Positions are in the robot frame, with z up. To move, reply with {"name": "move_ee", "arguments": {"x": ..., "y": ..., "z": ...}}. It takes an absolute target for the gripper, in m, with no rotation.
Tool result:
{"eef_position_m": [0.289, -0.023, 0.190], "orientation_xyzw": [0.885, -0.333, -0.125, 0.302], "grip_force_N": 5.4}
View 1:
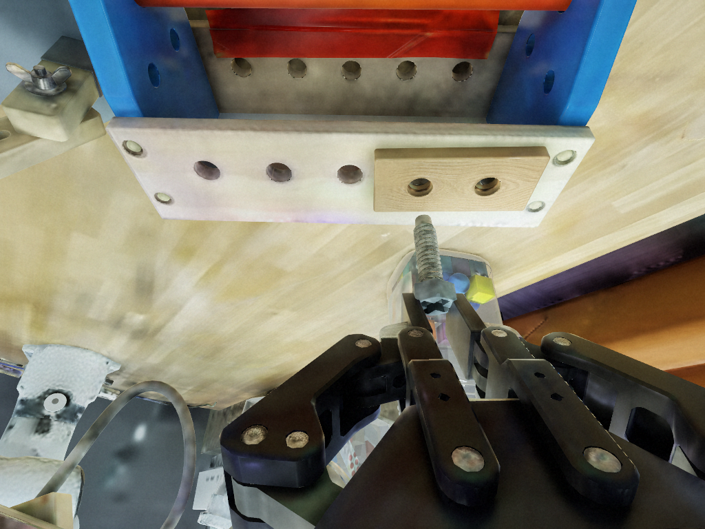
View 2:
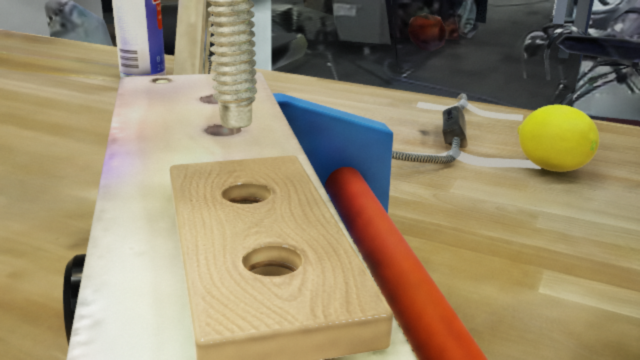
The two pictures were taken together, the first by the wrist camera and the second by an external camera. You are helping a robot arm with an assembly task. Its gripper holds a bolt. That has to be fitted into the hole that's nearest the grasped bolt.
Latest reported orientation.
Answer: [0.885, -0.333, -0.125, 0.302]
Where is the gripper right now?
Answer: [0.289, -0.023, 0.190]
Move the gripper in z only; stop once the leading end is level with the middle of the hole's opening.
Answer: {"name": "move_ee", "arguments": {"x": 0.289, "y": -0.023, "z": 0.170}}
